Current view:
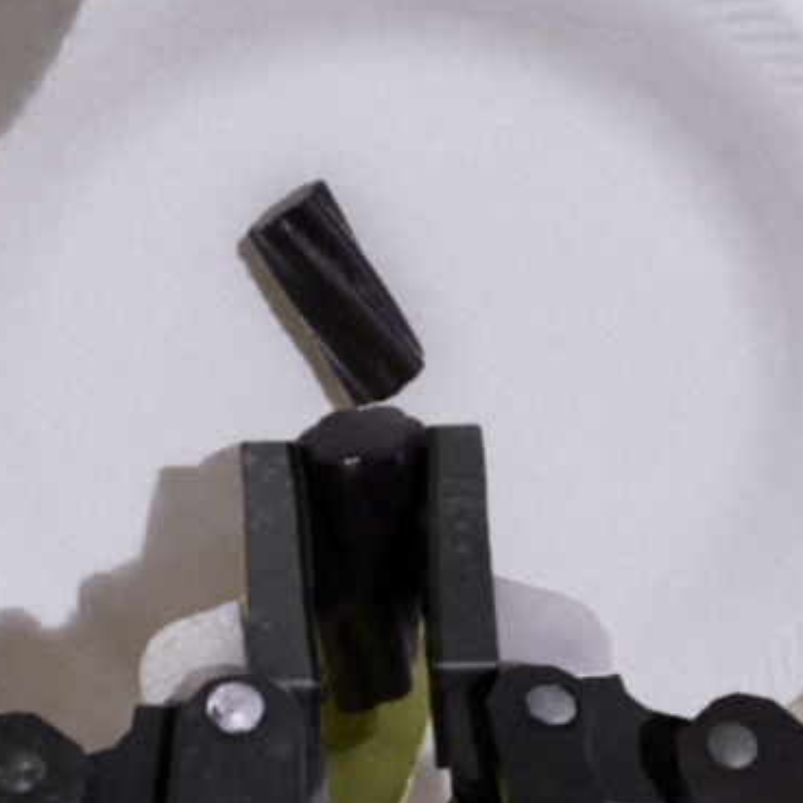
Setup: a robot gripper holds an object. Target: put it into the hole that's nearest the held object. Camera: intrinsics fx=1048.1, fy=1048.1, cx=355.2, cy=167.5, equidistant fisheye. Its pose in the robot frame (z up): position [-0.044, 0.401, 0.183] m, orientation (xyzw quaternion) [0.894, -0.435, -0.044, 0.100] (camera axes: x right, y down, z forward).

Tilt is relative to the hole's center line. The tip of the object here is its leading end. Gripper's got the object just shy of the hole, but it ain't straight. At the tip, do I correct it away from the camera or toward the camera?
Toward
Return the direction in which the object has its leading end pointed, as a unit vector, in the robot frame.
[-0.77, -0.64, 0.00]
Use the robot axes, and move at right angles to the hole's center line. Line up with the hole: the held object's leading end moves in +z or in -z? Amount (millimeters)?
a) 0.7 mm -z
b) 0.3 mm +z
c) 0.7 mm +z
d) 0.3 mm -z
c
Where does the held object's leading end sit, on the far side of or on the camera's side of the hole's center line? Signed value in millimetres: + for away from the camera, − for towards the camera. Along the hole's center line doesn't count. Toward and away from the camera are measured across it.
1.6
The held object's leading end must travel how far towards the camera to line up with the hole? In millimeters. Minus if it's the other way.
1.6
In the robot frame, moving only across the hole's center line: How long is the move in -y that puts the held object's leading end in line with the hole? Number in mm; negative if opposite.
-5.0
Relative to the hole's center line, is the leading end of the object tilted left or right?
right
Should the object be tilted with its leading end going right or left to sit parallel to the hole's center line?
left
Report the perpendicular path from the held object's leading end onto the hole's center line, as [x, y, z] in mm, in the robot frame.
[-2.6, 5.0, 0.7]
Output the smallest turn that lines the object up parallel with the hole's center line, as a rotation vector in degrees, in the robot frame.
[0, 0, -12]
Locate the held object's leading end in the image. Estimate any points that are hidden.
[362, 683]
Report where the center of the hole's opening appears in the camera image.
[316, 710]
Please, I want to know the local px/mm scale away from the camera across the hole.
4.5
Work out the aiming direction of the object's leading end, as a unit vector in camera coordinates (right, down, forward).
[0.03, 0.98, 0.22]
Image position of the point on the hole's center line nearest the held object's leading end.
[323, 681]
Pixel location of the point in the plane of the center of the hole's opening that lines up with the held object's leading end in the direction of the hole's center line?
[355, 711]
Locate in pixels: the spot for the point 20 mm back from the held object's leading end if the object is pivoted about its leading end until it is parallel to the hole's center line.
[390, 572]
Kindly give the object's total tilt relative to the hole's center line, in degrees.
12
